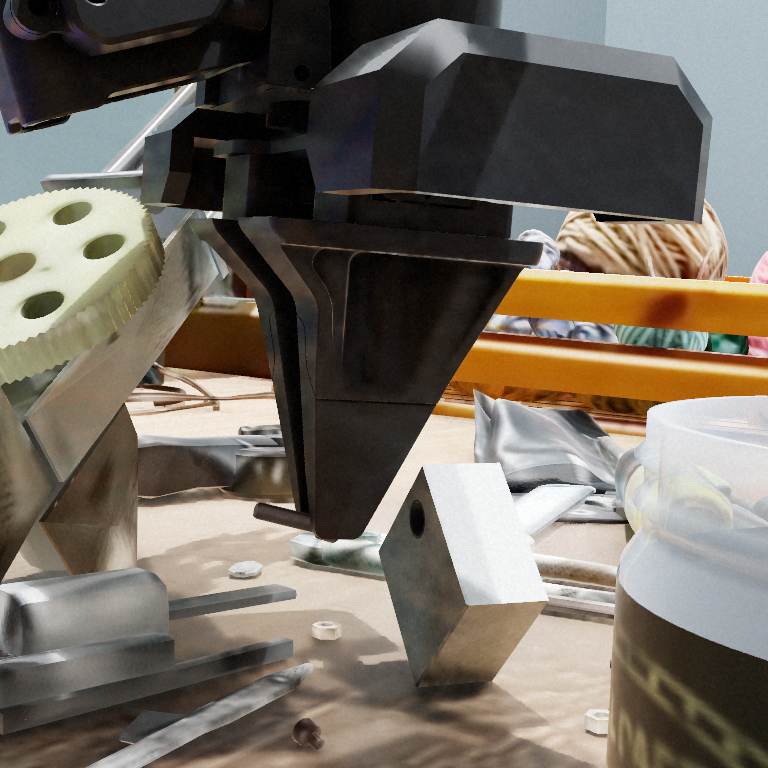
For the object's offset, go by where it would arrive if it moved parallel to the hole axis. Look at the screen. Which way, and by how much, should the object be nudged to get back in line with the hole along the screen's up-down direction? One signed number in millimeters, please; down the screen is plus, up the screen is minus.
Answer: -1.7 mm

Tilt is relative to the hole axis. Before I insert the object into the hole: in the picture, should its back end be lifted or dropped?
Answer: Dropped

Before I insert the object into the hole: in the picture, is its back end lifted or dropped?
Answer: Lifted

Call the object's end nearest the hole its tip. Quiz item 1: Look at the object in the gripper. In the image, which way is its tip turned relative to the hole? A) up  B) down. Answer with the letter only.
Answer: B
